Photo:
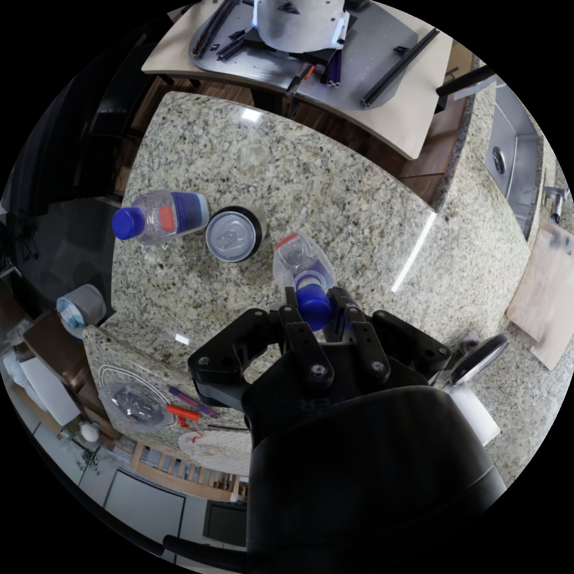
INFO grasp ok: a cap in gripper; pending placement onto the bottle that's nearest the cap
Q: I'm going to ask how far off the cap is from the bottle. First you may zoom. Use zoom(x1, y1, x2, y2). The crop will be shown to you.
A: zoom(260, 250, 360, 350)
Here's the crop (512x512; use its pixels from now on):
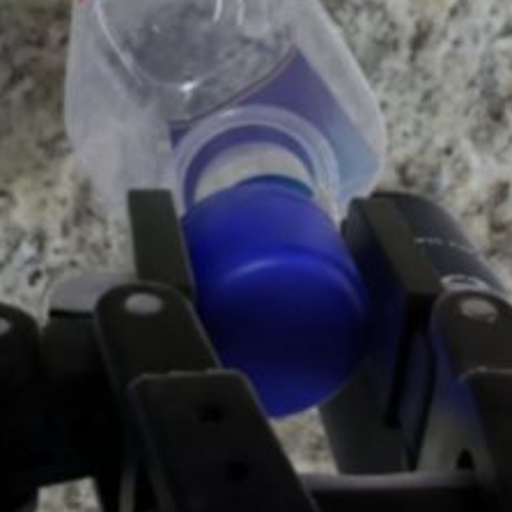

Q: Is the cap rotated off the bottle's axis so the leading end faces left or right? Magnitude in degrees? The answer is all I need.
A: left, 1°

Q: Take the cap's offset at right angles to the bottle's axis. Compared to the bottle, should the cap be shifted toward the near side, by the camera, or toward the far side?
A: Toward the near side, 1.9 mm.
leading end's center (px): [251, 267]
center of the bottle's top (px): [266, 234]
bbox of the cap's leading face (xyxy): [158, 181, 342, 346]
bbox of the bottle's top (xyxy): [192, 164, 340, 300]
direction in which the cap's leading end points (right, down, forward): [-0.06, -0.41, 0.91]
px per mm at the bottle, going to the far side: 5.4
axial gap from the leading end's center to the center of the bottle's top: 0.59 cm
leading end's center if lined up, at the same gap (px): [272, 249]
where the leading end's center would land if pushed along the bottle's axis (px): [247, 251]
